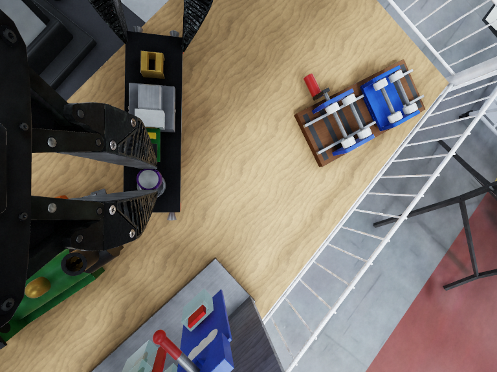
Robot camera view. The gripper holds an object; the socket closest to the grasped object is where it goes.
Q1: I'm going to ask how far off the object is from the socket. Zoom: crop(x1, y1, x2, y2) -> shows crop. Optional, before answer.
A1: crop(110, 120, 210, 220)
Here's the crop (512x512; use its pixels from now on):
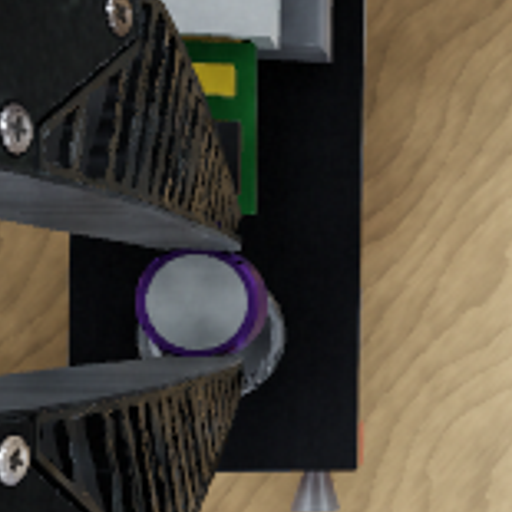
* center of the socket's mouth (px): [209, 334]
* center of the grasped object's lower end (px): [209, 303]
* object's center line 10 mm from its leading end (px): [196, 302]
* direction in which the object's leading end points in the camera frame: [-0.18, -0.01, 0.98]

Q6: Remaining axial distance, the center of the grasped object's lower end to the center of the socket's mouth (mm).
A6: Hard to tell when looking along the axis: probably 6 to 30 mm. A look from the side would settle it.
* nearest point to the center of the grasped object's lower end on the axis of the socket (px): [195, 334]
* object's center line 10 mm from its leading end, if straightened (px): [196, 302]
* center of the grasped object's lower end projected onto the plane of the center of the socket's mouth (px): [223, 304]

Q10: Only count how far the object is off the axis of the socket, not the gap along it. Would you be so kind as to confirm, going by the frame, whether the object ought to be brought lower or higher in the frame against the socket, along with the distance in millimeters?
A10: Lower, 5 mm

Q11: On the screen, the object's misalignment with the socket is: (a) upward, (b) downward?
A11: (a) upward
